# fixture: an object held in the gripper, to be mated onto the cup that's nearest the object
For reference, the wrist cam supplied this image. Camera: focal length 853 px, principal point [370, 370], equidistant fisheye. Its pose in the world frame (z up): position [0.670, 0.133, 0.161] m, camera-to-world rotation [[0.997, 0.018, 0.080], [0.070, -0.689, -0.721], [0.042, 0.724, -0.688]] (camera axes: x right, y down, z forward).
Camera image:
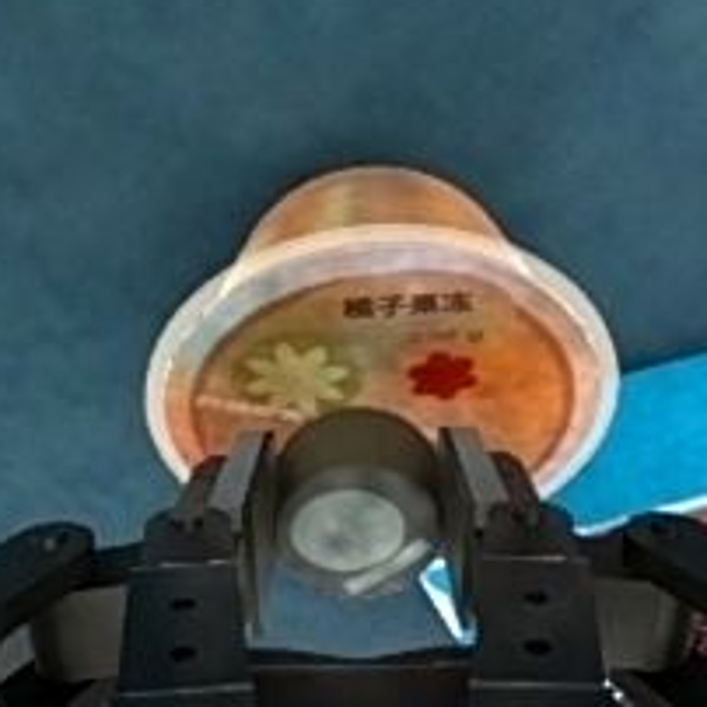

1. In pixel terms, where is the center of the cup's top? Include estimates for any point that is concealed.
[379, 428]
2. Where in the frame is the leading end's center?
[357, 477]
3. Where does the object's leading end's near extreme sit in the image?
[353, 405]
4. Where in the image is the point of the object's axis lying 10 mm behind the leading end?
[358, 510]
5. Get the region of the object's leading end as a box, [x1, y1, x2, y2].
[274, 405, 440, 540]
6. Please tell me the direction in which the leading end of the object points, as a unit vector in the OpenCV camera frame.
[-0.03, -0.48, 0.88]
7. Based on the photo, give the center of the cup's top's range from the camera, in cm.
16.6 cm
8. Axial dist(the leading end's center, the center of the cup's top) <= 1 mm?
no
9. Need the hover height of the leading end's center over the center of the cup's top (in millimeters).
12
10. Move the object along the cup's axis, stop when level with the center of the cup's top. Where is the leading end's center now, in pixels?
[355, 428]
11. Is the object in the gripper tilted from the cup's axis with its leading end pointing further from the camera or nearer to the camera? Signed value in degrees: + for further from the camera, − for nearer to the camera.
18.1
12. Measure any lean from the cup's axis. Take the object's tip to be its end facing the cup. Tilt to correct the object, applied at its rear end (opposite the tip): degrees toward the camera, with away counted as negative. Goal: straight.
-18.1°
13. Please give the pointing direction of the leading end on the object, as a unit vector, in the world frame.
[0.03, -0.31, -0.95]
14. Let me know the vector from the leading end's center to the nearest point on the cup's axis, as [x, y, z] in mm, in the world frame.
[4.6, 0.1, 0.0]
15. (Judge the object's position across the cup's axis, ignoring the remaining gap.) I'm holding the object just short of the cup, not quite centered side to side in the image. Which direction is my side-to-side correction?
Rightward.
